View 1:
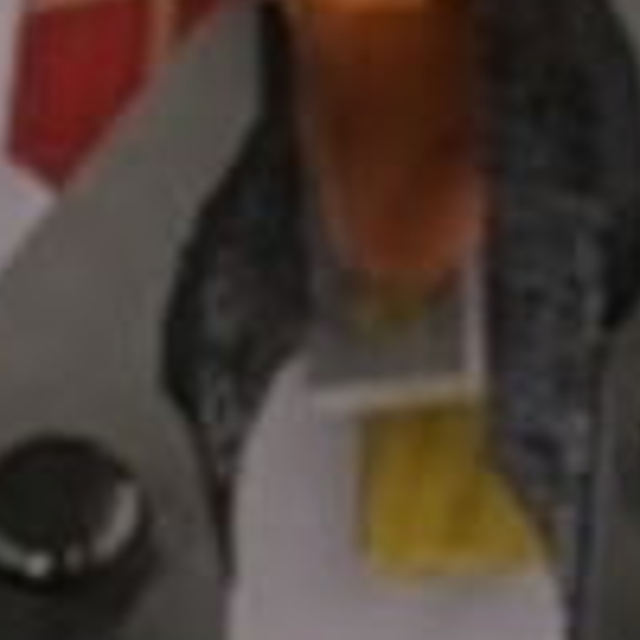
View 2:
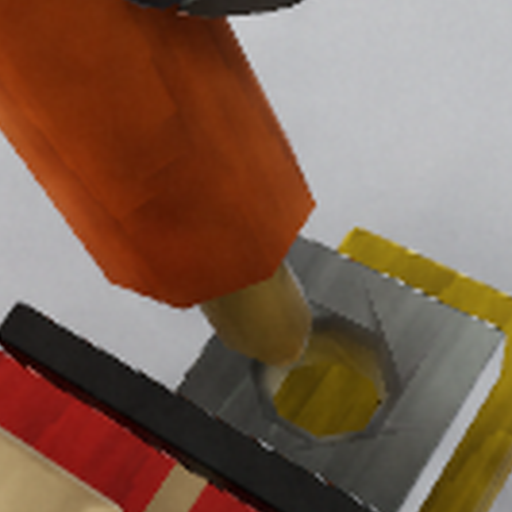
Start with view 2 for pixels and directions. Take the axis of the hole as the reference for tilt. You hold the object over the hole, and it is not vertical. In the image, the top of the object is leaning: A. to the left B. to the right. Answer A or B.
A
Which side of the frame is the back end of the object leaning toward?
Left
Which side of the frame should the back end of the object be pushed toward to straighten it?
Right
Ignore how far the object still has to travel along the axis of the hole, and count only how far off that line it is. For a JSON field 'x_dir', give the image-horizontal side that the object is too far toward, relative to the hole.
left
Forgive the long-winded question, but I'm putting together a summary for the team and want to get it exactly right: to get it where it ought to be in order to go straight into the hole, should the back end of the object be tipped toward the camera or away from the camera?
Toward
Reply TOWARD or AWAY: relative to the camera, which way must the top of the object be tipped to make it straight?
TOWARD
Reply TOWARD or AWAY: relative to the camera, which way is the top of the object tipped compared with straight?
AWAY
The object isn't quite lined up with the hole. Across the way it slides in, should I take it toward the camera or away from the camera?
toward
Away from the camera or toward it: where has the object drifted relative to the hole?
Away from it
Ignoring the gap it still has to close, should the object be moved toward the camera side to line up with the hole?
Yes
